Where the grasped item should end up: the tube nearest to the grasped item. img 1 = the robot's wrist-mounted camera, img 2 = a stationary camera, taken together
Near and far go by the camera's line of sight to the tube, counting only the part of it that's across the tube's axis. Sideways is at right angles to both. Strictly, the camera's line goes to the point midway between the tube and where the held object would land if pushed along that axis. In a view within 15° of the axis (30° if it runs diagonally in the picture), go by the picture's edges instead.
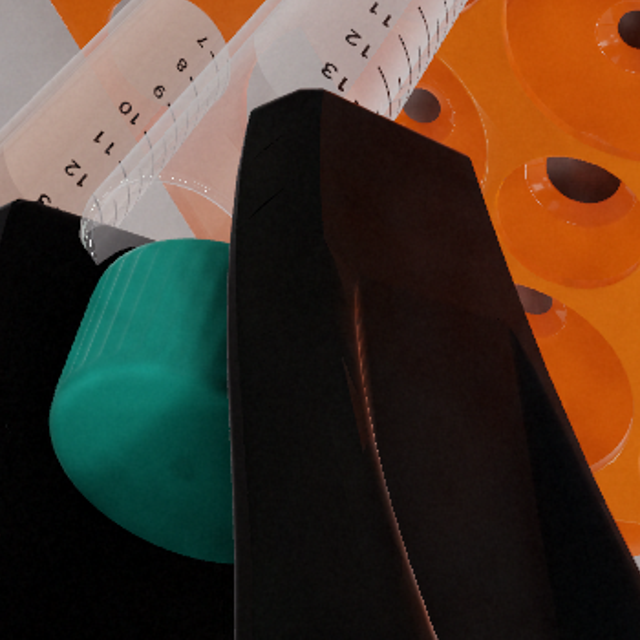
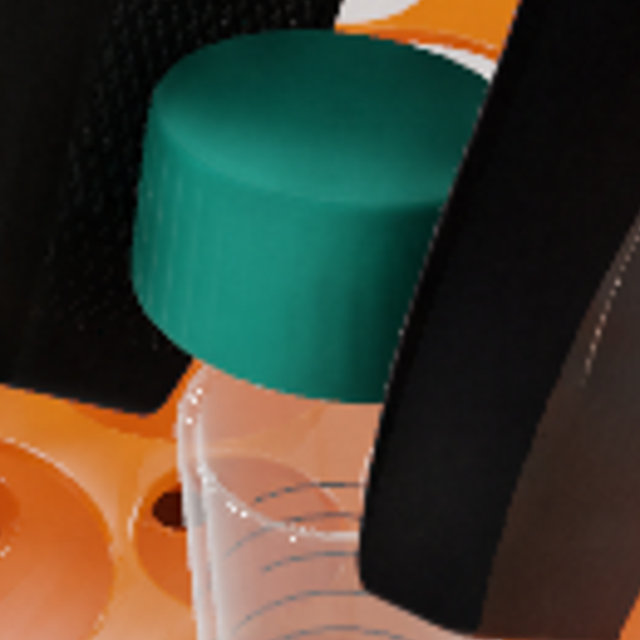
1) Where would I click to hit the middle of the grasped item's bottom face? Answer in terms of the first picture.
(230, 346)
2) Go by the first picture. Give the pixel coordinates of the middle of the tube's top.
(175, 264)
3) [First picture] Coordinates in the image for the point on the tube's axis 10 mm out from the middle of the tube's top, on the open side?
(116, 345)
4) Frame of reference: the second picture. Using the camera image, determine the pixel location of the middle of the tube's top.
(332, 430)
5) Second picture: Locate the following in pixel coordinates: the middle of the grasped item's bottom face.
(328, 289)
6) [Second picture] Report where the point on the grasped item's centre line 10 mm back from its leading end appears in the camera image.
(336, 131)
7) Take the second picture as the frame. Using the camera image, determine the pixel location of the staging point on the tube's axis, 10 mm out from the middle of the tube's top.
(323, 286)
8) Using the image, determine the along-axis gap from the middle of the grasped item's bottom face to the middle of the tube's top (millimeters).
4 mm
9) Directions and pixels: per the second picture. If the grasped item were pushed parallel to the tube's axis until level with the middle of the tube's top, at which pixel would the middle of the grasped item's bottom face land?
(331, 343)
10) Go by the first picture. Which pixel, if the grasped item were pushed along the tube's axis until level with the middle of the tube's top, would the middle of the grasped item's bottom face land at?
(250, 314)
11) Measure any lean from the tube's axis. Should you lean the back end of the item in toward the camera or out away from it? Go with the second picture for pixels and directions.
toward
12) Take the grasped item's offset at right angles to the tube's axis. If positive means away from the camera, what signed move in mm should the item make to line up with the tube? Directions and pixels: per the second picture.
-7 mm
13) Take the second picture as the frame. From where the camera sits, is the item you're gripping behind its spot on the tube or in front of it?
Behind
